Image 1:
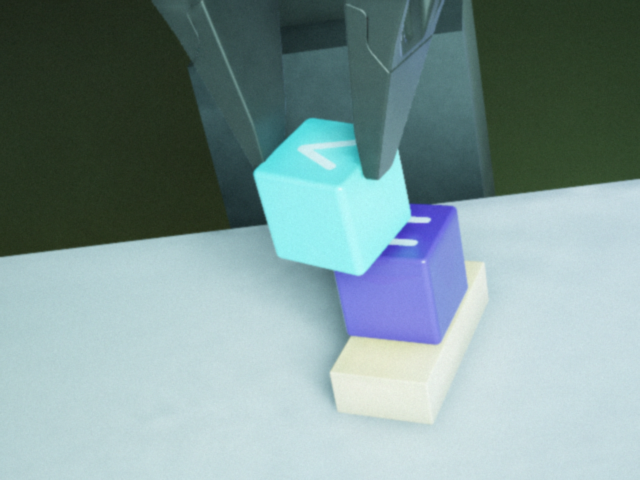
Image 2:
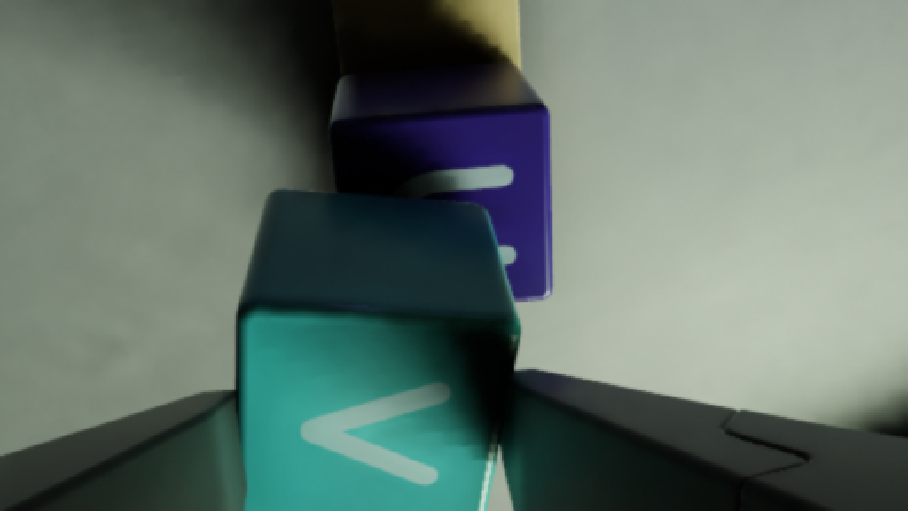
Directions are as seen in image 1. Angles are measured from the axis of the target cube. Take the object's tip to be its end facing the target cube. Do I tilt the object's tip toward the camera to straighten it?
Yes.
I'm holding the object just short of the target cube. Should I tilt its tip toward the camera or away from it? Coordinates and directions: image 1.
Toward the camera.
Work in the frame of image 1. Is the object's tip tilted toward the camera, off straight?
No.
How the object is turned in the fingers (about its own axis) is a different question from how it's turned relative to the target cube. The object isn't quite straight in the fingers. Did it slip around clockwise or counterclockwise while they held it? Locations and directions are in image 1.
It slipped around clockwise, 8 degrees.
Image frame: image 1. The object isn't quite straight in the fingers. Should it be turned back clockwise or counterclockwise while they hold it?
It should be turned back counterclockwise, 8 degrees.
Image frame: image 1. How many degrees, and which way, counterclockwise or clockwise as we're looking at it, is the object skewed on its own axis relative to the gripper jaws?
8 degrees clockwise
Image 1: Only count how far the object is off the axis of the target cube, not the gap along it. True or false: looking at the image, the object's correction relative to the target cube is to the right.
True
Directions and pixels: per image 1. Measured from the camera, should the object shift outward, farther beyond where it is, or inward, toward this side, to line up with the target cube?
Outward
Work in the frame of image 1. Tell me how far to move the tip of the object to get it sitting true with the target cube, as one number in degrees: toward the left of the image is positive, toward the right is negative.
2°
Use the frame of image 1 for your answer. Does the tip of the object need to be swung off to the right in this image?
No.
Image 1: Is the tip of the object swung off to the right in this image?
Yes.
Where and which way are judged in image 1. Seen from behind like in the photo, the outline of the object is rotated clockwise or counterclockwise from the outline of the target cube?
clockwise
